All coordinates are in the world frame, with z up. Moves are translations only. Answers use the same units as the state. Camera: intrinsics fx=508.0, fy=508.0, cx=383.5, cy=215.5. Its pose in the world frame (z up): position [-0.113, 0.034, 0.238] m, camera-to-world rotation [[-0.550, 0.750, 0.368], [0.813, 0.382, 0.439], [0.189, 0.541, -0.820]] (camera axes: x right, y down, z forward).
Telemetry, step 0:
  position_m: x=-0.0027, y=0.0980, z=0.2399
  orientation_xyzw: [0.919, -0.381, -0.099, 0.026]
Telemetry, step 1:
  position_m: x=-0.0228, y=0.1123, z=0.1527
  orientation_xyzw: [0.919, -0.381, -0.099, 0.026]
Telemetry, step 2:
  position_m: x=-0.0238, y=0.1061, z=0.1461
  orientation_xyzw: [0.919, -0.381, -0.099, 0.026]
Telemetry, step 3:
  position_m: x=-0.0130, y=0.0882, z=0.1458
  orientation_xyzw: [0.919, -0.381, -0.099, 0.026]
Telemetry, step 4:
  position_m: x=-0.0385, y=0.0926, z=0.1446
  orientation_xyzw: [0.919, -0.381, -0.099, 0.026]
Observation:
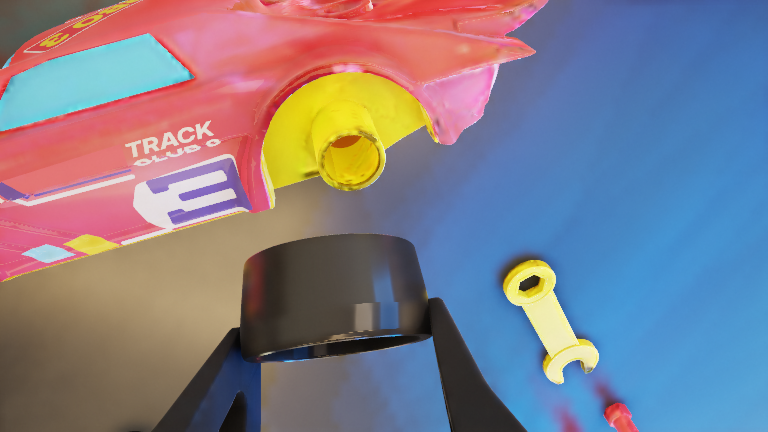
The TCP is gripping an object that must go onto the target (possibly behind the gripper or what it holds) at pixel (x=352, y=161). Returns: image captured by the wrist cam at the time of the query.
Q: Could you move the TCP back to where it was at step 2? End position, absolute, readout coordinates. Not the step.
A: x=-0.0238, y=0.1061, z=0.1461
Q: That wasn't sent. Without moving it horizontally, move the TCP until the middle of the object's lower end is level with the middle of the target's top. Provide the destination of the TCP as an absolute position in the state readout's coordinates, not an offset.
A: x=-0.0385, y=0.0926, z=0.1186
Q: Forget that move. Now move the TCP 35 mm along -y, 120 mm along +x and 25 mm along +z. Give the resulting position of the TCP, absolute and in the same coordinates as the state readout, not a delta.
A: x=0.0815, y=0.0576, z=0.1696
